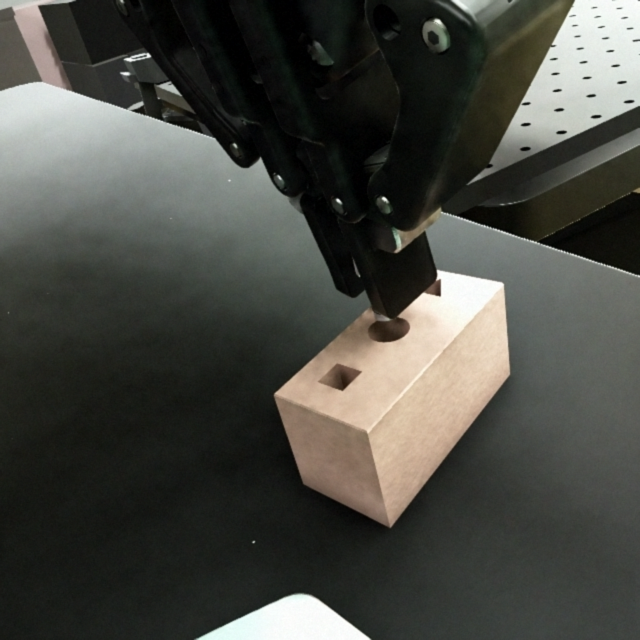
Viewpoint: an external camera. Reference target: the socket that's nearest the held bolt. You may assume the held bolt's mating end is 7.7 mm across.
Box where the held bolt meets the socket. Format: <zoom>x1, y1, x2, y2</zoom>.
<zoom>330, 270, 430, 370</zoom>
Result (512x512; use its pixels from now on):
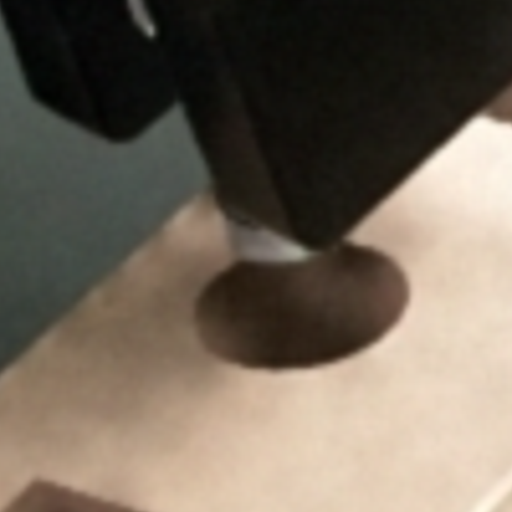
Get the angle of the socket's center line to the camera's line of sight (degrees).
55
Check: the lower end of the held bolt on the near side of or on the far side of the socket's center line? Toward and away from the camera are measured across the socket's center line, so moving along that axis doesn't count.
far side
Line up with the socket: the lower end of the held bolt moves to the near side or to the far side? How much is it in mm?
6 mm to the near side
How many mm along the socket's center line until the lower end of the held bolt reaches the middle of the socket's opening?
2 mm
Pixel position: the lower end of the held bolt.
[286, 223]
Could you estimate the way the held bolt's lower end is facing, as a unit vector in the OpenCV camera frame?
[0.22, 0.78, 0.58]
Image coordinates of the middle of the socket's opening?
[300, 304]
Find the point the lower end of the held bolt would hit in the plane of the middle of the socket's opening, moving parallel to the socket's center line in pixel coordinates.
[291, 245]
